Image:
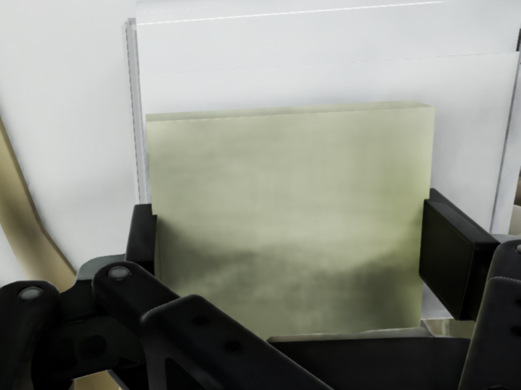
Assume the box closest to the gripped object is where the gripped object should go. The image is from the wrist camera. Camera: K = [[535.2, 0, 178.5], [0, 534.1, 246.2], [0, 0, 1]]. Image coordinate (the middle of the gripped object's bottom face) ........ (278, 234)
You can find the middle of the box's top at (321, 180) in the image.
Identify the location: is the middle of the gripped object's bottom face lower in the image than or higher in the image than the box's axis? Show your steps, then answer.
Leading end at (278, 234), box at (321, 180)
Gap along the axis ≈ 14.4 mm
Pushed straight on, it lands at (271, 219)
Its miss has a component of 39.3 px down in the image
Scale that way ≈ 2.94 px/mm
Offset = 39.3 / 2.94 = 13.4 mm
=> lower

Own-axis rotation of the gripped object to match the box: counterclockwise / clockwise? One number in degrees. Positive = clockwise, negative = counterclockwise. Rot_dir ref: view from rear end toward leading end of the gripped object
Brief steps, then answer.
Across its leading end, its midline runs from (154, 241) to (402, 228)
Matched to the box, that would run from (154, 241) to (402, 227)
So it's rolled about 0°
=> 0

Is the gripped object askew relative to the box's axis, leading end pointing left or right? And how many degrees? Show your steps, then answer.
Leading end at (278, 234)
10 mm back along its center line: (284, 243)
If it were straight, that would be at (283, 246)
The difference has a component of 0.4 px right
At about 3.46 px/mm, that's 0.4 / 3.46 = 0.1 mm
Its rear end leans asin(0.1 / 10) = 1° that way, so its leading end points left
=> left, 1 degree

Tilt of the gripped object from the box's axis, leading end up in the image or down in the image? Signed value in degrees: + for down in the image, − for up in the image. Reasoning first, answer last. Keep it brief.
Leading end at (278, 234)
10 mm back along its center line: (284, 243)
If it were straight, that would be at (283, 246)
The difference has a component of 3.3 px up in the image
At about 3.22 px/mm, that's 3.3 / 3.22 = 1.0 mm
Its rear end leans asin(1.0 / 10) = 6° that way, so its leading end points down in the image
=> 6

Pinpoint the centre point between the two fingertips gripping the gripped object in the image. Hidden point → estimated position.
(276, 213)

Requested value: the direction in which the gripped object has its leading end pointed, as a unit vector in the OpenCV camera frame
[0.00, -0.27, 0.96]

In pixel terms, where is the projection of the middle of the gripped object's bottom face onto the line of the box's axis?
(333, 192)
